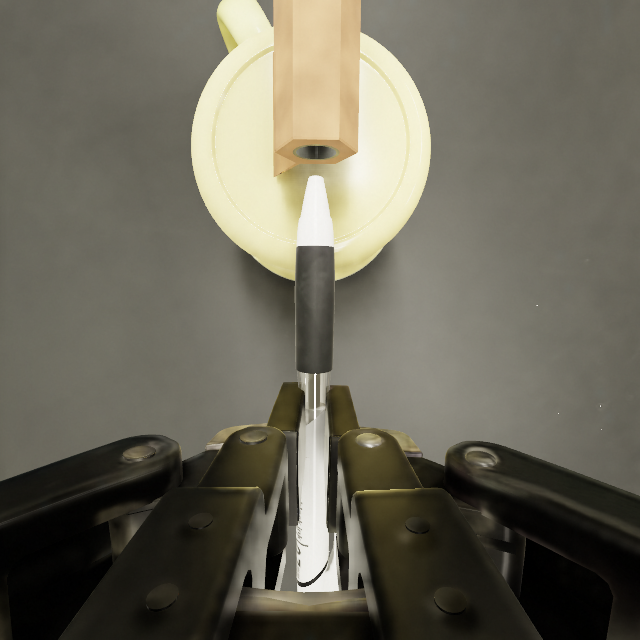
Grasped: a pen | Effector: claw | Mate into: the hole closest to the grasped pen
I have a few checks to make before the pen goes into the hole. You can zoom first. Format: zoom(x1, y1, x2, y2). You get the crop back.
zoom(210, 70, 470, 330)
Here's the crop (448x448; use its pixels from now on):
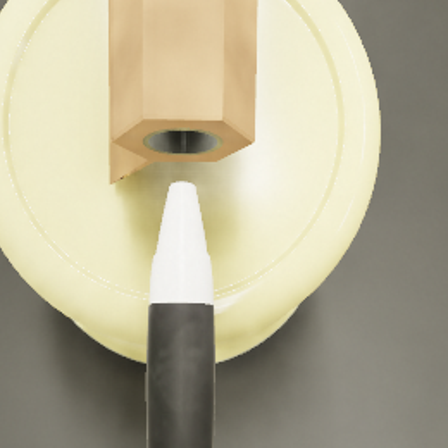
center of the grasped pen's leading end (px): (182,184)
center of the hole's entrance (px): (182,142)
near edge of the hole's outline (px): (183,130)
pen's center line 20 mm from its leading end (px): (181,313)
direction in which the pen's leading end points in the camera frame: [0.01, -0.99, -0.12]
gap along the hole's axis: 7 mm
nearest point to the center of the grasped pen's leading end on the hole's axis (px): (182,189)
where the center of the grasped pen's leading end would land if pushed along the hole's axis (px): (182,136)

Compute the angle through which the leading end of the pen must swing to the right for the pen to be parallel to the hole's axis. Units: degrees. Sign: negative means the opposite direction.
0

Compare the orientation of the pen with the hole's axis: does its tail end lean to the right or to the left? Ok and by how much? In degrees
0 degrees

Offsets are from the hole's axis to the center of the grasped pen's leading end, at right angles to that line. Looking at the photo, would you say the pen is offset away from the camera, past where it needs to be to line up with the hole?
No
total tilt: 0 degrees
